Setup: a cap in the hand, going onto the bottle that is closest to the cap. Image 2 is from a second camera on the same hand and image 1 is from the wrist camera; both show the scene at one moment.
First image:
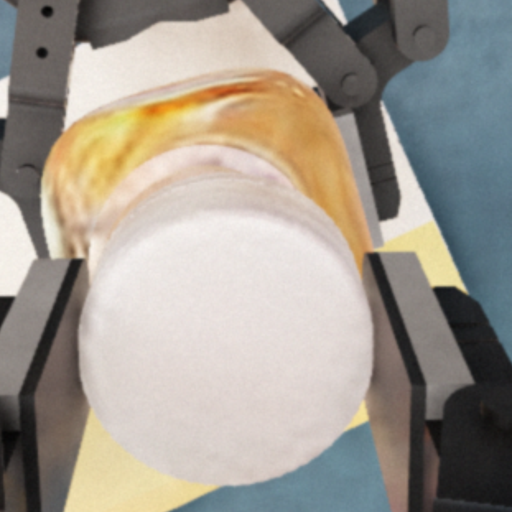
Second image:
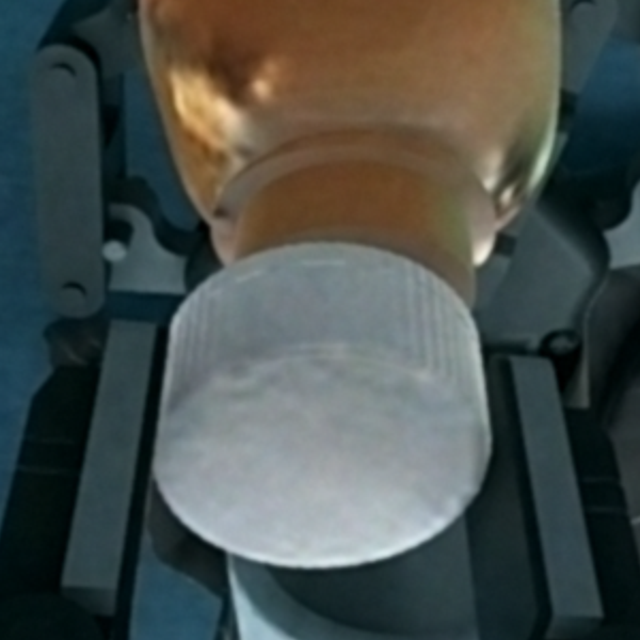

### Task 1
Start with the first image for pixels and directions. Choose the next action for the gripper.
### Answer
Swing the cap's back end 13° up in the image, pivoting on its leading end. Move the cap 3.8 mm left and 1.7 mm up in the image. Then slide it straight on.
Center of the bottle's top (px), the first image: [203, 274]
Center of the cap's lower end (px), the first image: [227, 299]
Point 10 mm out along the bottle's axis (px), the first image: [200, 287]
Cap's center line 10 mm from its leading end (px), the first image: [226, 331]
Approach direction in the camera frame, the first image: [-0.02, 0.03, 1.00]
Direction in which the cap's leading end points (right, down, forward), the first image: [-0.03, -0.20, 0.98]
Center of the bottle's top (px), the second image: [352, 298]
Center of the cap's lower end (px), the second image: [323, 357]
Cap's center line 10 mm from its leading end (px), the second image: [323, 420]
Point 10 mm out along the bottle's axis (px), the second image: [351, 366]
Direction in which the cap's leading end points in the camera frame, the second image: [-0.07, -0.57, 0.82]
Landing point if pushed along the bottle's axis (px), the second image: [325, 288]
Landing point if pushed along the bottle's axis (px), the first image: [228, 285]

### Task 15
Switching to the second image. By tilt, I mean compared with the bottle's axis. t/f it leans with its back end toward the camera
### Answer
true

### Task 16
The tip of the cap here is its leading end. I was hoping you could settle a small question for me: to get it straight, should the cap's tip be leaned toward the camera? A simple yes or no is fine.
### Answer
Yes
